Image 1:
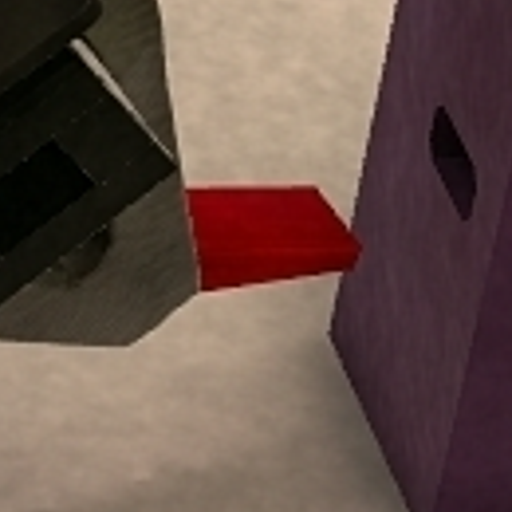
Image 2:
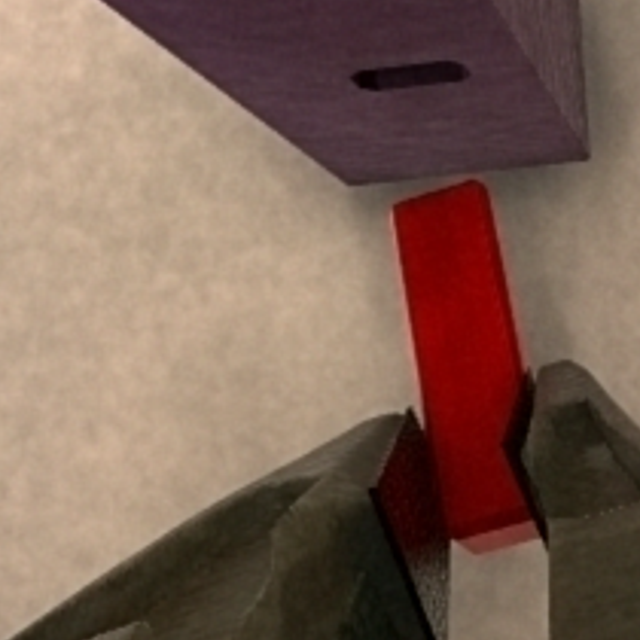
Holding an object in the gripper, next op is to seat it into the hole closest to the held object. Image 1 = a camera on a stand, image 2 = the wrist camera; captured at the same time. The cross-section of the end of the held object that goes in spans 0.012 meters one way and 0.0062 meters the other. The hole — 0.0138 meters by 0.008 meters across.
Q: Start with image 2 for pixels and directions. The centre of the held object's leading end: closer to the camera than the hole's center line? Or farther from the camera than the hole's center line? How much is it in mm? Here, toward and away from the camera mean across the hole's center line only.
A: farther, 6.9 mm
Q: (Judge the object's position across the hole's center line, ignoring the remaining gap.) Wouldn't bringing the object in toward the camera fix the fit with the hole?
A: Yes
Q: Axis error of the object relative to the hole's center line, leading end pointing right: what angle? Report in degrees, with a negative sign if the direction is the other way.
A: -8
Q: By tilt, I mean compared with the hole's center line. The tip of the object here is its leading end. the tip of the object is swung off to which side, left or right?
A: left
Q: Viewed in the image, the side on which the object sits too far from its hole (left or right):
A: Right
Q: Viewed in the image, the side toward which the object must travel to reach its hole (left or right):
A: Left
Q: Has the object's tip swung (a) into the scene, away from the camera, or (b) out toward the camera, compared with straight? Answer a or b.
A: a
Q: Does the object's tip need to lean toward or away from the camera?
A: It needs to lean toward the camera.
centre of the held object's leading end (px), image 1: [339, 228]
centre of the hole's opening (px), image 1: [452, 163]
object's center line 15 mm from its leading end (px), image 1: [226, 237]
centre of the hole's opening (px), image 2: [410, 76]
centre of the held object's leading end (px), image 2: [437, 193]
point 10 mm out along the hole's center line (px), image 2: [414, 159]
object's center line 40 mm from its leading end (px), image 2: [503, 519]
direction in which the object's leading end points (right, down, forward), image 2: [-0.19, -0.86, 0.46]
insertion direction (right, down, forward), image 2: [-0.05, -0.97, 0.25]
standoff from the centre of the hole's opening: 12.4 mm
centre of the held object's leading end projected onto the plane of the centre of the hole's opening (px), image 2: [433, 93]
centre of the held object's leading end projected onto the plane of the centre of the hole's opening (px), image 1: [444, 217]
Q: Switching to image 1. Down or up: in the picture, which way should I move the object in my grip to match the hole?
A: up
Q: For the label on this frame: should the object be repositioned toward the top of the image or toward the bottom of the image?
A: Top
